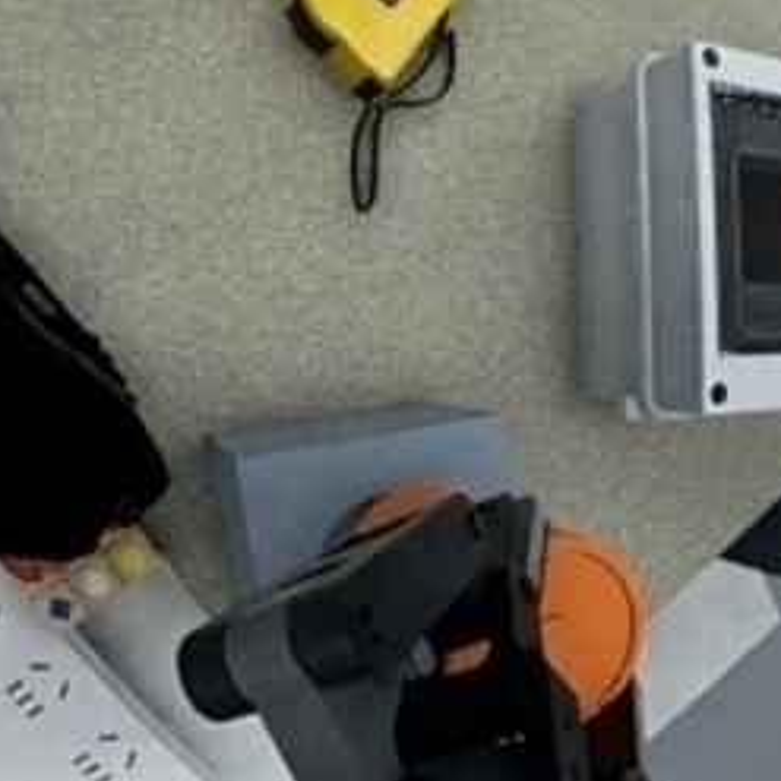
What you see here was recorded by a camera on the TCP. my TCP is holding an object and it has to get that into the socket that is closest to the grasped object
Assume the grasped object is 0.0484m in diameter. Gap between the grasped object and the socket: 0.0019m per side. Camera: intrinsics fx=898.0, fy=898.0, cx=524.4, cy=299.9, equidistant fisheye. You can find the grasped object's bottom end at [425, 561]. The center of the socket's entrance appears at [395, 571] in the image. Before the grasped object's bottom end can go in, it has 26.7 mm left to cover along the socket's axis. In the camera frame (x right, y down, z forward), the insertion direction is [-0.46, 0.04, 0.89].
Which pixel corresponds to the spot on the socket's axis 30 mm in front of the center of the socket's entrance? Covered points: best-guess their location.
[429, 595]

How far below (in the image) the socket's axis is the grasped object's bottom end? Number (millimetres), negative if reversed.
-9.9

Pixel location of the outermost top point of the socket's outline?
[393, 493]

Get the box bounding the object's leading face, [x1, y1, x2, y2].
[347, 481, 499, 637]

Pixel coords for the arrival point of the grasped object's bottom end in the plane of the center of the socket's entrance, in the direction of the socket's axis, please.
[395, 542]

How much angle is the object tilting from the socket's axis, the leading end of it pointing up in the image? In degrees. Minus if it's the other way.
0

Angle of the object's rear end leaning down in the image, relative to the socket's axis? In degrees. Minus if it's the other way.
0

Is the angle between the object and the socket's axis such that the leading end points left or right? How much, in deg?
Right, 1°

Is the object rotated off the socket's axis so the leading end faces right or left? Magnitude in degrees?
Right, 1°

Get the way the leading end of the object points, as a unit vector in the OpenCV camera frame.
[-0.44, 0.04, 0.90]
